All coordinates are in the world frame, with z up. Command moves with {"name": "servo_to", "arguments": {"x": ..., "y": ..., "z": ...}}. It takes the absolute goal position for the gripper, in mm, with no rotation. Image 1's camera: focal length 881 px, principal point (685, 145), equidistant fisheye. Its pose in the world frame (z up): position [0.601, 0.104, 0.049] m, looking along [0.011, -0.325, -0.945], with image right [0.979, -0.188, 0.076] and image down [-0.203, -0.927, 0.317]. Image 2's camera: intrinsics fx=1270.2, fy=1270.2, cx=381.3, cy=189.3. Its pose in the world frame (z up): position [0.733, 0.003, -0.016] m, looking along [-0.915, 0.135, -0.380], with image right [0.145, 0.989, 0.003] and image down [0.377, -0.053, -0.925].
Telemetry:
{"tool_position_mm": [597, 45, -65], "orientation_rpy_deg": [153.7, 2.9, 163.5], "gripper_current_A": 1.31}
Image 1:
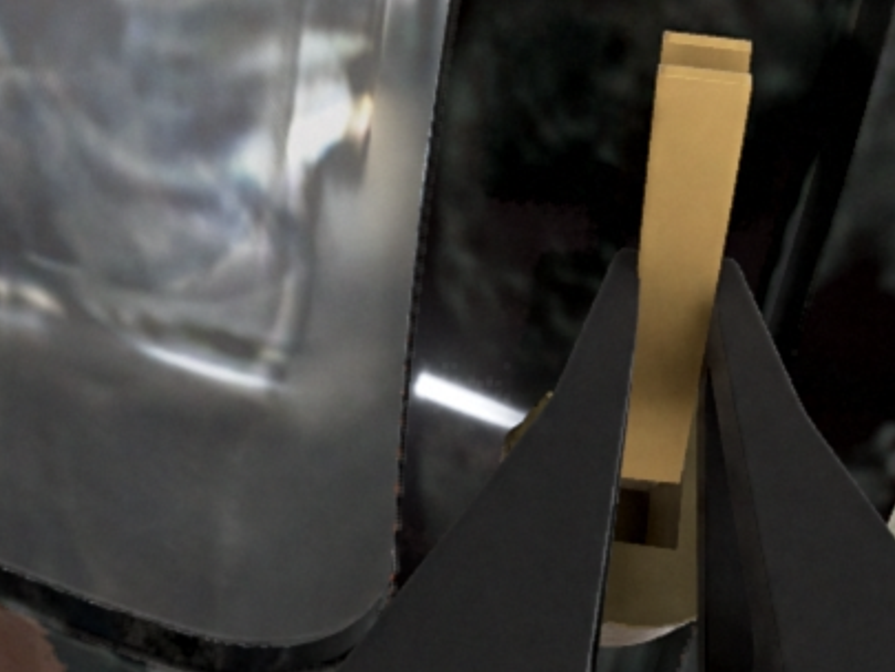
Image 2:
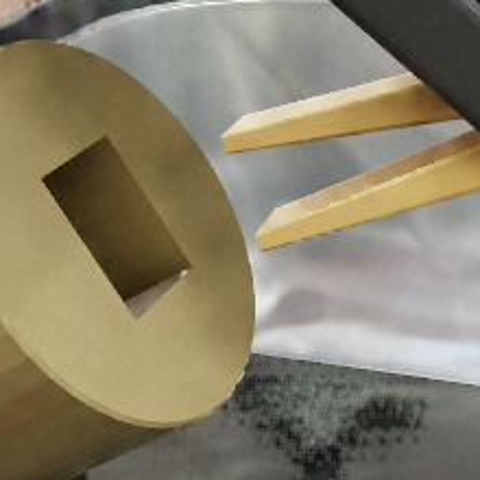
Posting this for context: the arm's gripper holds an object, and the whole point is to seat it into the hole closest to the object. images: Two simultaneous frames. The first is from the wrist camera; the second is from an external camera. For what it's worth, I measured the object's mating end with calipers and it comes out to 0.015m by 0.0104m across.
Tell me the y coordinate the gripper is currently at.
45
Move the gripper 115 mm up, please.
{"name": "servo_to", "arguments": {"x": 597, "y": 45, "z": 50}}
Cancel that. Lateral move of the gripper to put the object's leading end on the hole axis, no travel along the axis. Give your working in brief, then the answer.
Now at [597, 45, -65]
Move by [1, -3, 3]
x: 597 + 1 = 598
y: 45 - 3 = 42
z: -65 + 3 = -62
Answer: {"name": "servo_to", "arguments": {"x": 598, "y": 42, "z": -62}}
